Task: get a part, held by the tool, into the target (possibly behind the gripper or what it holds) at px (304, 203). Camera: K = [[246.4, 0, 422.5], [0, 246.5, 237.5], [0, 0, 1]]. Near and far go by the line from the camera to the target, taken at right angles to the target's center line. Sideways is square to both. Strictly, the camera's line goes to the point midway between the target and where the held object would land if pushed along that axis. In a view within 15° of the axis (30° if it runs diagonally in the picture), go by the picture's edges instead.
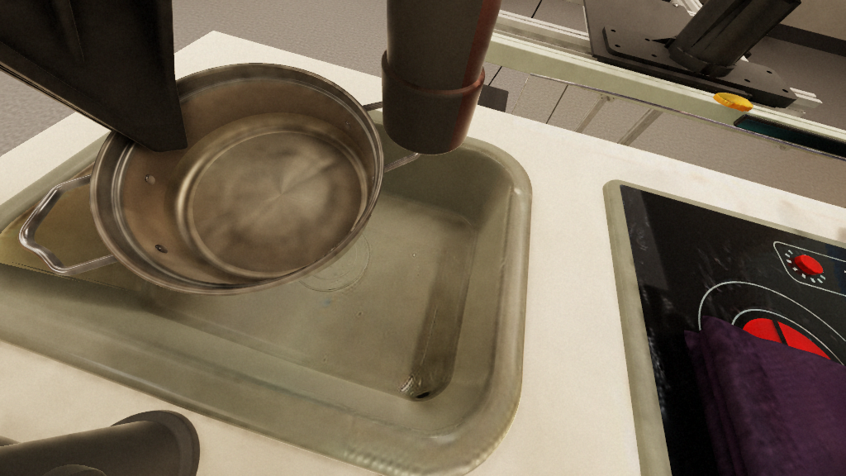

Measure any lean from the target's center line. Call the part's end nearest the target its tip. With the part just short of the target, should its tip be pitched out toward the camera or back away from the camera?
Out toward the camera

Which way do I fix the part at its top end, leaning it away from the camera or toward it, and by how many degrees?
Away from the camera, 9.1°

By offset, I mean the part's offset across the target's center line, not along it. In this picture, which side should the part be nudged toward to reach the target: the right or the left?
It should be nudged toward the right.

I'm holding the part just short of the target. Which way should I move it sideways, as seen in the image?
Right.

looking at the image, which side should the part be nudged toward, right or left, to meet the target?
right

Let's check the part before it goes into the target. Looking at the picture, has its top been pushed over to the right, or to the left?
Left

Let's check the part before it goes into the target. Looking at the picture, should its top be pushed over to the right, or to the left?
Right

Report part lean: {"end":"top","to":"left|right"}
{"end":"top","to":"left"}
